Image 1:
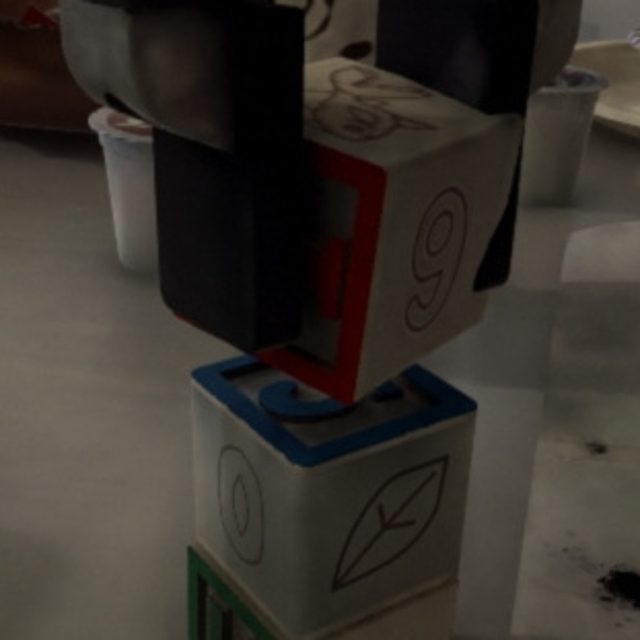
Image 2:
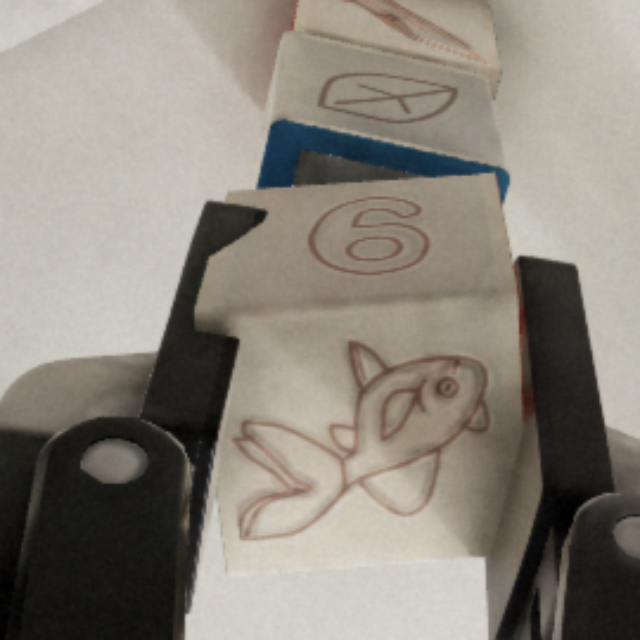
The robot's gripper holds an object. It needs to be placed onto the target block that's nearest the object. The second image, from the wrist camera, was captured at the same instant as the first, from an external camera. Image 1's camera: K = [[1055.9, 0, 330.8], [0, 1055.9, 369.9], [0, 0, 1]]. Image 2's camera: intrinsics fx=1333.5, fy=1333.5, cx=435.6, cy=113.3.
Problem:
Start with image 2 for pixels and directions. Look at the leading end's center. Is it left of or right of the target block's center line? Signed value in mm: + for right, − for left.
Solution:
+1
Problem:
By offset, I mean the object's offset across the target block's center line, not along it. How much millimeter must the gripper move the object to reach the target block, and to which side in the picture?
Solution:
1 mm to the left
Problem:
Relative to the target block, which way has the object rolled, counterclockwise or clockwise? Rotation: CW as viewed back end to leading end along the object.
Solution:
counterclockwise
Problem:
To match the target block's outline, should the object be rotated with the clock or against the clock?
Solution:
with
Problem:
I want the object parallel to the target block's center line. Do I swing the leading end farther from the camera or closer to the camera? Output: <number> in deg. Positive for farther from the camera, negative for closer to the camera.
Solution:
-5
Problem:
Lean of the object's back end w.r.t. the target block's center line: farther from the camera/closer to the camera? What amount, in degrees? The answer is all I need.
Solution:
5° closer
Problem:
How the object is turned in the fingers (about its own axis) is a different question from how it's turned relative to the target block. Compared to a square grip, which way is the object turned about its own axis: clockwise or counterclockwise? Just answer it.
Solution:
counterclockwise
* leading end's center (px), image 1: (330, 320)
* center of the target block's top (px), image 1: (332, 386)
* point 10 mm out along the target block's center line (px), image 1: (335, 321)
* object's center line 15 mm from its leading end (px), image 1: (343, 217)
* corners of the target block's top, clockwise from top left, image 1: (185, 368), (357, 323), (483, 404), (299, 467)
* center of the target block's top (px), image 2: (366, 249)
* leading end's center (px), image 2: (371, 296)
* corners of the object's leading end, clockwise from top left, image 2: (228, 187), (494, 169), (505, 398), (255, 416)
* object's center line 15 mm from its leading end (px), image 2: (370, 362)
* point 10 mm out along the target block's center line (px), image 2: (365, 293)
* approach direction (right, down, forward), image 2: [-0.04, -0.42, 0.91]
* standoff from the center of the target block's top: 10 mm
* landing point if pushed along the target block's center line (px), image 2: (372, 251)
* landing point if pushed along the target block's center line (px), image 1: (327, 387)
